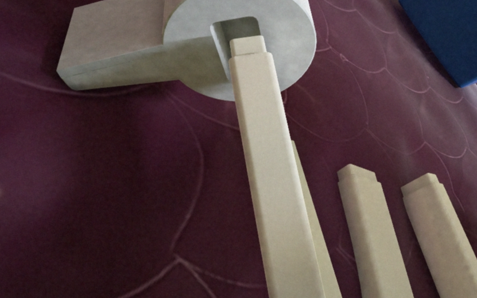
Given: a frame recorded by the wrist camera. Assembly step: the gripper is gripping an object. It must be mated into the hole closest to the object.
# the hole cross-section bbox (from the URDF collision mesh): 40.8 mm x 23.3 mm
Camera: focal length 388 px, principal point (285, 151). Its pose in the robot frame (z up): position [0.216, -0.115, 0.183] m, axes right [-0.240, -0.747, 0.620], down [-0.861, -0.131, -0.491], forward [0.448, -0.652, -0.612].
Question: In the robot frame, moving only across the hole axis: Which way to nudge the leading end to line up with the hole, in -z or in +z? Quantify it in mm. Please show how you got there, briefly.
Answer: Move right ≈ -3.2 mm, along [-0.13, -0.78, 0.61]
Move away from the camera ≈ 0.1 mm, along [-0.10, -0.60, -0.79]
z: -3.2 × 0.61 + 0.1 × -0.79 = -2.0 mm
So: -z, 2.0 mm
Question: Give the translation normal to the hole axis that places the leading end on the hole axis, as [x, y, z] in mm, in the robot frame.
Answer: [0.4, 2.4, -2.0]
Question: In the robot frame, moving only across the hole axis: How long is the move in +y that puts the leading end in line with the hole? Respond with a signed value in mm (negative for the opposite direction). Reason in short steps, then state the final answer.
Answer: Move right ≈ -3.2 mm, along [-0.13, -0.78, 0.61]
Move away from the camera ≈ 0.1 mm, along [-0.10, -0.60, -0.79]
y: -3.2 × -0.78 + 0.1 × -0.6 = 2.4 mm
So: 2.4
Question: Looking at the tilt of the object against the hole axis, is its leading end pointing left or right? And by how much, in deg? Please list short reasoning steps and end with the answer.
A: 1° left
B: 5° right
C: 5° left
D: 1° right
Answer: Leading end at (248, 57)
50 mm back along its center line: (265, 148)
If it were straight, that would be at (255, 137)
The difference has a component of 9.7 px right
At about 2.21 px/mm, that's 9.7 / 2.21 = 4.4 mm
Its rear end leans asin(4.4 / 50) = 5° that way, so its leading end points left
So: C
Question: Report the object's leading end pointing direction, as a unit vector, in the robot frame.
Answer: [0.99, 0.05, 0.13]
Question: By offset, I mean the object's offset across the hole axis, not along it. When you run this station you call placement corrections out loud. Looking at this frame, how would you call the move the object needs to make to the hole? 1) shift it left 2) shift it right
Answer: 1
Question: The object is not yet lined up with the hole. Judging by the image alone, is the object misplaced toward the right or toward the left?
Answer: Toward the right
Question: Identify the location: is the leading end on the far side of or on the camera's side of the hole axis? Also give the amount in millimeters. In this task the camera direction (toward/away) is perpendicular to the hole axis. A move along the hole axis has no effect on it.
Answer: camera's side, 0.1 mm
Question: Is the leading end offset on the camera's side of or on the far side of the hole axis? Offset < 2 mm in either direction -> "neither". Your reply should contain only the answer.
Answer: neither
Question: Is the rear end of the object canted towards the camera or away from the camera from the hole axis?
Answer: away
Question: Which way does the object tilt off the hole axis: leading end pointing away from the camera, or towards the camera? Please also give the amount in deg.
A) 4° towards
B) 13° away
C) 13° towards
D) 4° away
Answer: C
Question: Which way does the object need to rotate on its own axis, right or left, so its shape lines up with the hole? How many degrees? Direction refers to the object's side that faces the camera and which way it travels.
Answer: left, 7°
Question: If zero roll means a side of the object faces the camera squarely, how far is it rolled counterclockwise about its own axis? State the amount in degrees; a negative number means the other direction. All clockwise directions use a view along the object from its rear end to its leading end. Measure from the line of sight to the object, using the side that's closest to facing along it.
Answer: -4
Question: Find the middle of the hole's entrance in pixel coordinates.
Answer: (241, 51)
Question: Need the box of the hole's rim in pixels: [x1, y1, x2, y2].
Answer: [208, 14, 269, 82]
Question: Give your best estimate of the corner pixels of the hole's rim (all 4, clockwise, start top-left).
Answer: (208, 23), (256, 14), (269, 75), (228, 82)
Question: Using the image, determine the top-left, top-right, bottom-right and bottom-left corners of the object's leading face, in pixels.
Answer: (229, 39), (263, 34), (264, 73), (234, 77)
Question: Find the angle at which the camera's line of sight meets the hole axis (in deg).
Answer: 42°
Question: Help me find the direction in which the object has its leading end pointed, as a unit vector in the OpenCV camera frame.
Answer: [-0.20, -0.92, 0.33]
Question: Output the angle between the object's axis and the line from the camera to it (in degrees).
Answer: 56°
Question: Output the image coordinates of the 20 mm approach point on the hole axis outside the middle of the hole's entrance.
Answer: (243, 79)
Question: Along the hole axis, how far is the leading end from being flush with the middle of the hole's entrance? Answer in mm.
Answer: 5.0 mm
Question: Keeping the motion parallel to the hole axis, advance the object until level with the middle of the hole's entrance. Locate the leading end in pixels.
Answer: (247, 51)
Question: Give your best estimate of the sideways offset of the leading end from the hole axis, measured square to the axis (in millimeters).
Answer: 3.2 mm
